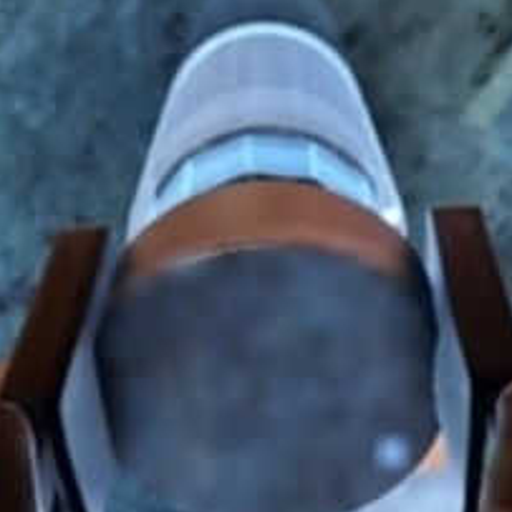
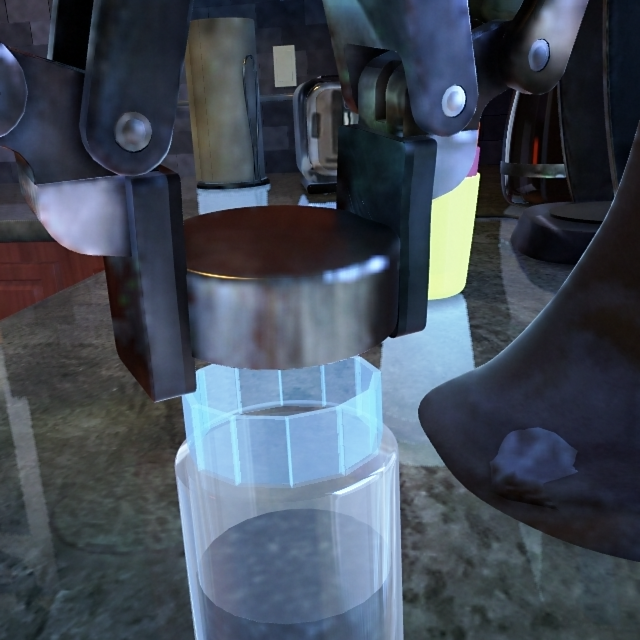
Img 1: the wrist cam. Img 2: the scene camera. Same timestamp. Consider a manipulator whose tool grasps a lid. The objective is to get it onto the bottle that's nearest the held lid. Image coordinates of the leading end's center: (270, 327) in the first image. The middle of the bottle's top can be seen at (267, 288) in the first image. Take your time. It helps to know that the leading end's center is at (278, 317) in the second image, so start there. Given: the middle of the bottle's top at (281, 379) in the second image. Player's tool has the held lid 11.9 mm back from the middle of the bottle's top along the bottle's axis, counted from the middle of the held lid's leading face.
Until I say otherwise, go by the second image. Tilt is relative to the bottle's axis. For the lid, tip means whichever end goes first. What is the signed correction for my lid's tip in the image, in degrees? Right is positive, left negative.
2°

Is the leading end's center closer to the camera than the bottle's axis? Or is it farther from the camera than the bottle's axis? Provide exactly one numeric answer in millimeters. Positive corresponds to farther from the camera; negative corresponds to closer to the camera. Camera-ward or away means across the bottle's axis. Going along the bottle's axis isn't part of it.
0.0

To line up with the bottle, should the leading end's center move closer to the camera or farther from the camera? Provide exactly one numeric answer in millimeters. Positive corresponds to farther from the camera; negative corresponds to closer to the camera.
0.0

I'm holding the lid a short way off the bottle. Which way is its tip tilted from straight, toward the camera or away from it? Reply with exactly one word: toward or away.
away

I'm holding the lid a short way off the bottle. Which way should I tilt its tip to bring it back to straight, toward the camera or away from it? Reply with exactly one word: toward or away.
toward
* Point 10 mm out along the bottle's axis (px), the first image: (268, 320)
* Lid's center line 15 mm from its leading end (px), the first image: (268, 400)
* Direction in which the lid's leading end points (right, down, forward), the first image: [0.04, -0.41, 0.91]
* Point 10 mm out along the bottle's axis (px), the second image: (278, 328)
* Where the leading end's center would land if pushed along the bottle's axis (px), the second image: (283, 379)
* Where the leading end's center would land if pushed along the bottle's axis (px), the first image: (269, 288)
